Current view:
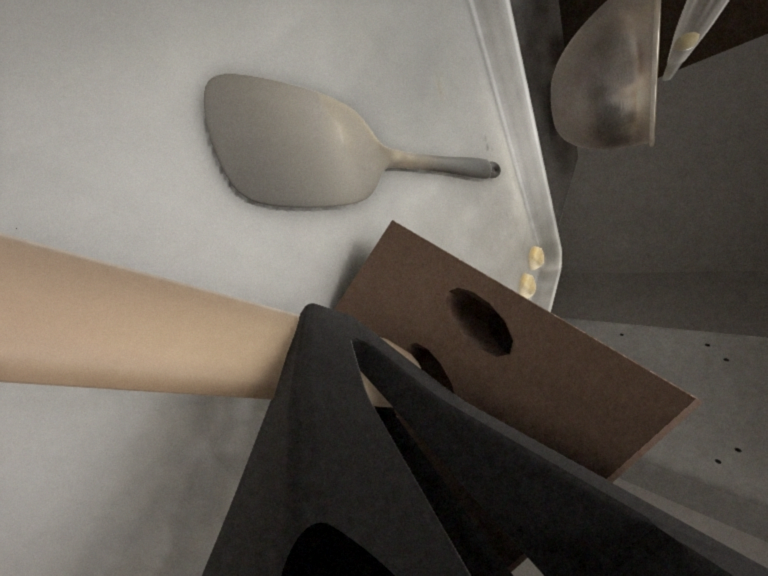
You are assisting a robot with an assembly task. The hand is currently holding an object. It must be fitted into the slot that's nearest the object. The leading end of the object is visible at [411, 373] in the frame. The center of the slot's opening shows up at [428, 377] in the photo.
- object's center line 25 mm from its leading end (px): [347, 361]
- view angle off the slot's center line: 34°
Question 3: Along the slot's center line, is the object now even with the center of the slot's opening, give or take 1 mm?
no
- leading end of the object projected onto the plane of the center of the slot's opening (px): [423, 374]
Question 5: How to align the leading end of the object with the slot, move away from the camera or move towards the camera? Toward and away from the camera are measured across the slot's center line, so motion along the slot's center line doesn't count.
towards
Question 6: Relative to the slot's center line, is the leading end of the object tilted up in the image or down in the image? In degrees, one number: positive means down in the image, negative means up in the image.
2
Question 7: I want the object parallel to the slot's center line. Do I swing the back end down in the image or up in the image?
down
